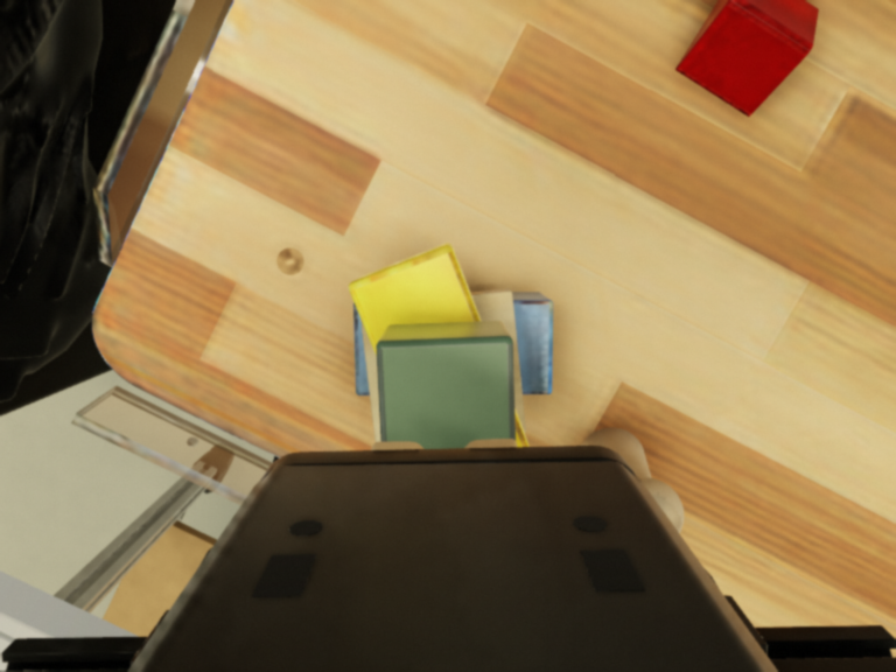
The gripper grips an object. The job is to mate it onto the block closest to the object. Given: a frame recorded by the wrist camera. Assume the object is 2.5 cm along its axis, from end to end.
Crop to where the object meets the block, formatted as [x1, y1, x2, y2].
[290, 272, 690, 672]
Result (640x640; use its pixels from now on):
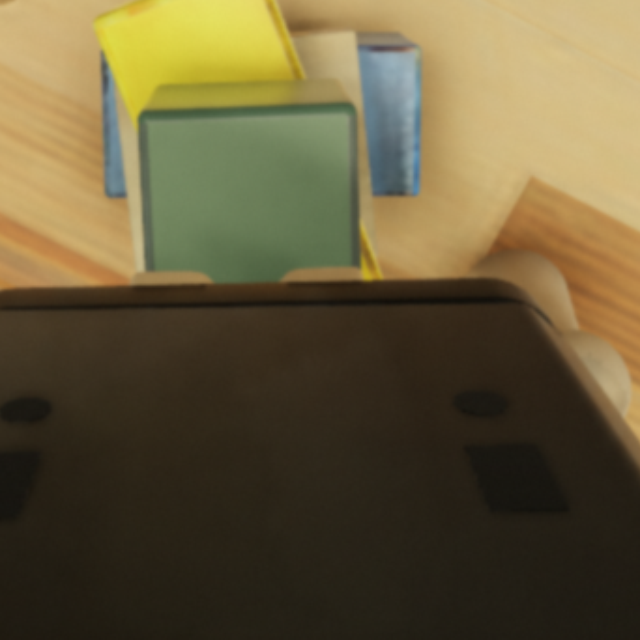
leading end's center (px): (249, 366)
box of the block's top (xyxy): [135, 103, 363, 321]
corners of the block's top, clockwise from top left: (135, 111), (357, 103), (363, 313), (146, 321)
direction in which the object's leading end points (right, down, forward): [-0.01, -0.36, 0.93]
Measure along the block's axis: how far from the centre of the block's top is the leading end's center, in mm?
Unclear when looking along the axis: about 18 to 35 mm. A side view would settle it.
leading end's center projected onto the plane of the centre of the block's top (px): (250, 283)
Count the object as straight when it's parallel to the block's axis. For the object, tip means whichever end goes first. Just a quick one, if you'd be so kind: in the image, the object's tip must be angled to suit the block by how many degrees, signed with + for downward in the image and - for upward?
+13°
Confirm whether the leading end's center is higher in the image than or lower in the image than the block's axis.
lower
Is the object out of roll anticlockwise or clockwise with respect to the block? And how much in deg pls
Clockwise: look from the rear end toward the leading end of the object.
1° clockwise
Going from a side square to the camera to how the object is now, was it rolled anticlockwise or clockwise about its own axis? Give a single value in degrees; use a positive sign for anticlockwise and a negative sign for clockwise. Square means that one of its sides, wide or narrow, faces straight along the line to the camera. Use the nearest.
1
